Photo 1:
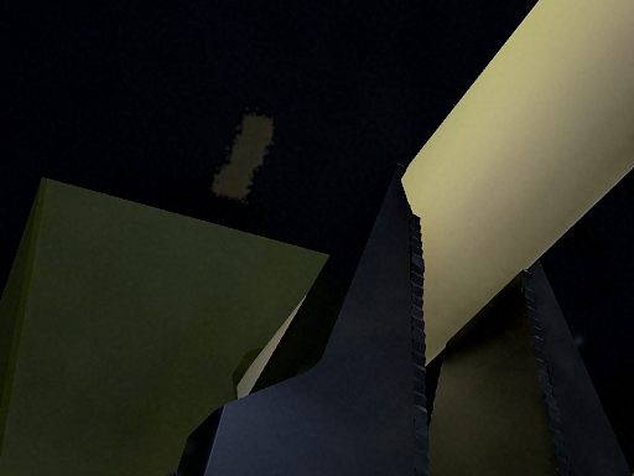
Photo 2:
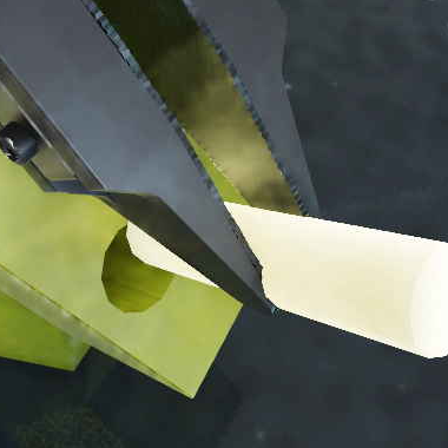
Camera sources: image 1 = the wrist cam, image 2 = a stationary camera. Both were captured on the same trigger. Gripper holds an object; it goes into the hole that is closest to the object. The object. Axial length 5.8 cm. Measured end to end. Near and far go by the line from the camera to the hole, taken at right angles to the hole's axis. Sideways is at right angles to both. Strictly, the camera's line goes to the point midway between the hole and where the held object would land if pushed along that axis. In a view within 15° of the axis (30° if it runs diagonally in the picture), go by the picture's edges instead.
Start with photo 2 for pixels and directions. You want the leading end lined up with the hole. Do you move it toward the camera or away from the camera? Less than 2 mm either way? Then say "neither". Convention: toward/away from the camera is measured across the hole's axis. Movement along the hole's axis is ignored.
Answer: away

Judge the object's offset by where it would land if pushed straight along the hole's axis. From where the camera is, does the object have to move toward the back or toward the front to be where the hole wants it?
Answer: back

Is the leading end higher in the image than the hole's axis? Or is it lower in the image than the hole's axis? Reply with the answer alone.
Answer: higher

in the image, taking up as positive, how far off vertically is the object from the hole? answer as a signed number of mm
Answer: +7.9 mm

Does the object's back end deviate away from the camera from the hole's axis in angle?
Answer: no

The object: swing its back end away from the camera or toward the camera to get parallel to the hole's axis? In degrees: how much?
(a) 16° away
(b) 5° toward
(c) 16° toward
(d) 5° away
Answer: d

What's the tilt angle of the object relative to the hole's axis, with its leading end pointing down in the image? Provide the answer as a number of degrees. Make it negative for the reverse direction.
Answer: 0

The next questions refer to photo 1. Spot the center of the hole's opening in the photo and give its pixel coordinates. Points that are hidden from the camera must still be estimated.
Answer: [299, 401]

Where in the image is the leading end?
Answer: [290, 410]

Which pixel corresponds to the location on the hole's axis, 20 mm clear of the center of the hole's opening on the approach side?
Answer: [374, 299]

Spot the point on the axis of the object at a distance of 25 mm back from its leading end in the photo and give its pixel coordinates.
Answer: [410, 277]

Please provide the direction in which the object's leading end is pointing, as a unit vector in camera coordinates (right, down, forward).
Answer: [-0.48, 0.65, 0.59]

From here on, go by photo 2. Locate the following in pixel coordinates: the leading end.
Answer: [157, 227]

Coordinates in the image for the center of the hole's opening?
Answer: [140, 265]

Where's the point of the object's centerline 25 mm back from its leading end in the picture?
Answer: [251, 251]

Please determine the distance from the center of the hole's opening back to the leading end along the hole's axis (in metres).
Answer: 0.0070

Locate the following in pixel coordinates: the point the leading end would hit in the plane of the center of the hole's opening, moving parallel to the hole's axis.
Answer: [133, 220]

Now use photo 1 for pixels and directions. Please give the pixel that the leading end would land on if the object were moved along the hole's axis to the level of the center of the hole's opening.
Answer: [265, 444]

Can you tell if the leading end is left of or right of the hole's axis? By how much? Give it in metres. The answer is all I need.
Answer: 0.0003 m left

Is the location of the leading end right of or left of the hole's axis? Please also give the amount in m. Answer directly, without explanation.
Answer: 0.0003 m left
